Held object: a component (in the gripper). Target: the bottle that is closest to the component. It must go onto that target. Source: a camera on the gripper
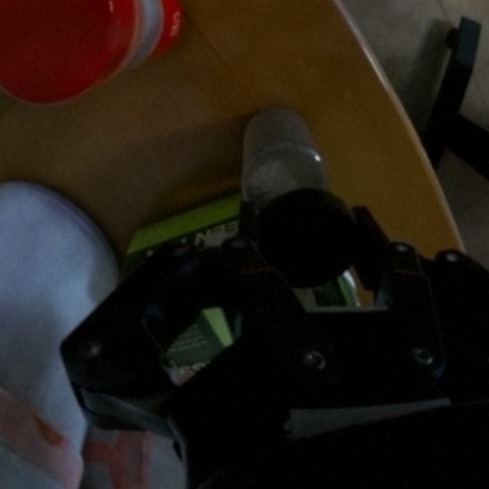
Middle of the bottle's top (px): (286, 187)
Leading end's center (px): (304, 233)
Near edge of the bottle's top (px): (278, 151)
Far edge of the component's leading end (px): (311, 270)
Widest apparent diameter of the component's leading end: 103 px
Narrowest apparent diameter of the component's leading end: 83 px
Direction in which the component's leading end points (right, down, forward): [0.01, -0.49, 0.87]
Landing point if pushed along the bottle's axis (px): (298, 206)

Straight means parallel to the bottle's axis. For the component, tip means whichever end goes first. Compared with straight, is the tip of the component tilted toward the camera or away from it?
The tip is tilted 3° toward the camera.

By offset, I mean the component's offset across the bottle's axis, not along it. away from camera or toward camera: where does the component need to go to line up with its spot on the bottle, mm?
toward camera, 11.6 mm

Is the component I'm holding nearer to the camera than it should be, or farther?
It's farther than it should be.
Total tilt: 3°
